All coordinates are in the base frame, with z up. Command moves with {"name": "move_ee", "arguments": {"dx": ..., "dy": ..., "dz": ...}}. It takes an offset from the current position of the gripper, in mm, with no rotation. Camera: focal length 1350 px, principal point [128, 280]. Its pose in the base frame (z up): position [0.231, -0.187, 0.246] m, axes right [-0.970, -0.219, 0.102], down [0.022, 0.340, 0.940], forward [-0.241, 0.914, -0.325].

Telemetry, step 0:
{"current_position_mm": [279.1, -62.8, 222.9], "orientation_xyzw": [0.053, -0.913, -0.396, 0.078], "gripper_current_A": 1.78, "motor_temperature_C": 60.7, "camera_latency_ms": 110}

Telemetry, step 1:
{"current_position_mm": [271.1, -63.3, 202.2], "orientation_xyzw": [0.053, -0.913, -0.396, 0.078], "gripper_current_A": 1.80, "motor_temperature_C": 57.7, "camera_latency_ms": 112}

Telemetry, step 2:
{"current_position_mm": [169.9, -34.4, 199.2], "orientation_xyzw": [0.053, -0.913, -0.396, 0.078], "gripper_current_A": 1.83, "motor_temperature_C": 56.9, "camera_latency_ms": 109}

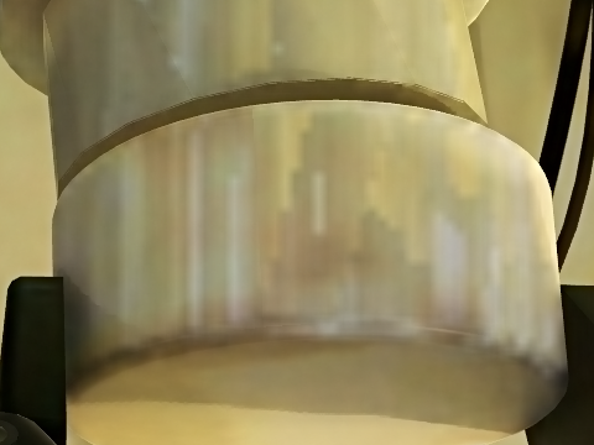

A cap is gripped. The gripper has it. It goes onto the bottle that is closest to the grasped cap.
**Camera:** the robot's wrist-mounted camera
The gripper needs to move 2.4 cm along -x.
{"name": "move_ee", "arguments": {"dx": -24.0, "dy": 0.0, "dz": 0.0}}

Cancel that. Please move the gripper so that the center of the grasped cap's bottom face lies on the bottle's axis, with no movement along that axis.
{"name": "move_ee", "arguments": {"dx": 2.2, "dy": 1.2, "dz": 0.0}}
